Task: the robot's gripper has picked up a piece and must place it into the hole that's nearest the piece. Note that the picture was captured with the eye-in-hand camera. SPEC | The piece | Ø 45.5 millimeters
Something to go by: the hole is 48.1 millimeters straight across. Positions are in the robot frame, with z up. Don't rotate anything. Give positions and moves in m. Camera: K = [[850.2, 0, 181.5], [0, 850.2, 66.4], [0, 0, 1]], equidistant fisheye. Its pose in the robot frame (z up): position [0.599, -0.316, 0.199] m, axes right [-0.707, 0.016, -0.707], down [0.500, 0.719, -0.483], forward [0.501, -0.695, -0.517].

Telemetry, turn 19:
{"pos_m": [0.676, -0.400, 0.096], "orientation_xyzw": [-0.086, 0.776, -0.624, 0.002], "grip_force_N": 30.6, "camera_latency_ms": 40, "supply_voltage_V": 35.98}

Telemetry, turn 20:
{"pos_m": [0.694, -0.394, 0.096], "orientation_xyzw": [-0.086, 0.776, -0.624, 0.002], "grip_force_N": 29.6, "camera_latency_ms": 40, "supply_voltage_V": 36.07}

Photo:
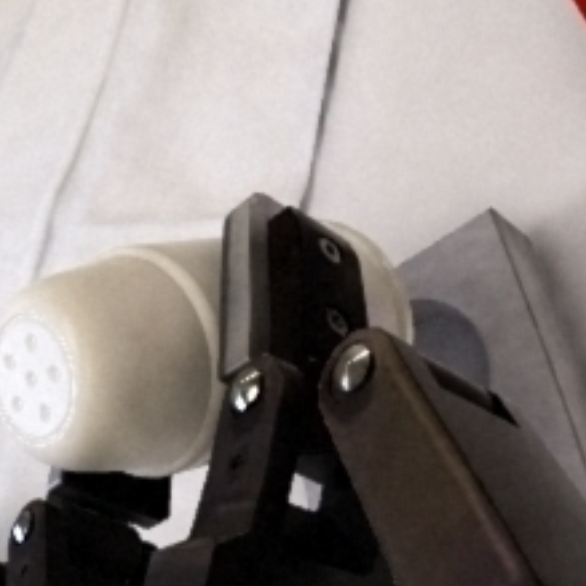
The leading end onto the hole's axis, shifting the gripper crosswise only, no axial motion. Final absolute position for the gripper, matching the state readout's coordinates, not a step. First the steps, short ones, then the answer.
Now at [0.694, -0.394, 0.096]
Move by [0.006, 0.002, 0.000]
x: 0.694 + 0.006 = 0.700
y: -0.394 + 0.002 = -0.392
z: 0.096 + 0.000 = 0.096
Answer: [0.700, -0.392, 0.096]
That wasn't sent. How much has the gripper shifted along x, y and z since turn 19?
[0.018, 0.006, 0.000]
